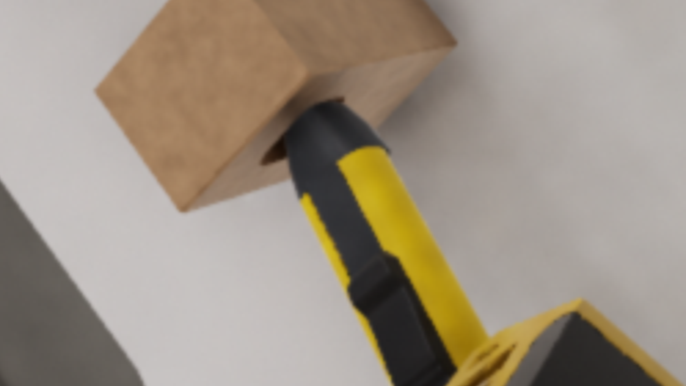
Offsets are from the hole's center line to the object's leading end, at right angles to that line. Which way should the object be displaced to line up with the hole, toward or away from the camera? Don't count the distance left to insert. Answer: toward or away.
away
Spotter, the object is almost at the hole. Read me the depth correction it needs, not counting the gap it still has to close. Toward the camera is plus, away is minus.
-9.6 mm
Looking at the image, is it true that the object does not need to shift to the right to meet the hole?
Yes
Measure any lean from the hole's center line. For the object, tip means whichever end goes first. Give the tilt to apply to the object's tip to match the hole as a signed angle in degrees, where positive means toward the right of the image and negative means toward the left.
-8.4°
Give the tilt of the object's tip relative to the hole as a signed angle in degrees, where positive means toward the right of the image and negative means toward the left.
+8.4°
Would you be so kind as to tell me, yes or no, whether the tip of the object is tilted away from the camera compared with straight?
Yes
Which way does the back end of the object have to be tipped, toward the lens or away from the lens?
Away from the lens
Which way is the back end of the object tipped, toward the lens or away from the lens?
Toward the lens
